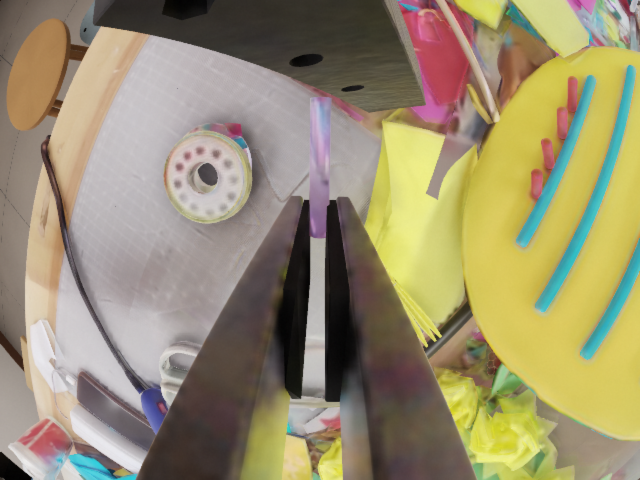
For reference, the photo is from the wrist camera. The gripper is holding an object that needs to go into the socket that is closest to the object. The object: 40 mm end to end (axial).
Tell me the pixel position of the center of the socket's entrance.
(306, 60)

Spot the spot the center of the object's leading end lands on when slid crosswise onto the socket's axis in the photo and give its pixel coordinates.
(311, 95)

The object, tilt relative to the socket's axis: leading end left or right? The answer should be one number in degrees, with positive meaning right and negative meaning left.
9

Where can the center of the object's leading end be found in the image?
(320, 97)

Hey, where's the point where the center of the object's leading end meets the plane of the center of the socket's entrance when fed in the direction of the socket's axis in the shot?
(315, 64)

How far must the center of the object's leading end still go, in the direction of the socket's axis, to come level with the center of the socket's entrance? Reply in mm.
10.3 mm

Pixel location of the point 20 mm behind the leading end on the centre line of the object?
(319, 167)

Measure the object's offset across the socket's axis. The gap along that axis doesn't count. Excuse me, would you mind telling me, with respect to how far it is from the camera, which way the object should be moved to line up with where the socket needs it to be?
Nearer the camera

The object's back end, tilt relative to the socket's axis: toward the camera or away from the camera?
away

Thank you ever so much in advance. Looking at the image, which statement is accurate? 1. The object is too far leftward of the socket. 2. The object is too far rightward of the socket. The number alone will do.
2

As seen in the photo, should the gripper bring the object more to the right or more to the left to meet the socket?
It should bring it more to the left.

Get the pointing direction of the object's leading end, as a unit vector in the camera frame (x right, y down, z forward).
[0.01, -0.94, -0.34]

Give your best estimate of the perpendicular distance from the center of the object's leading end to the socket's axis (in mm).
5.0 mm
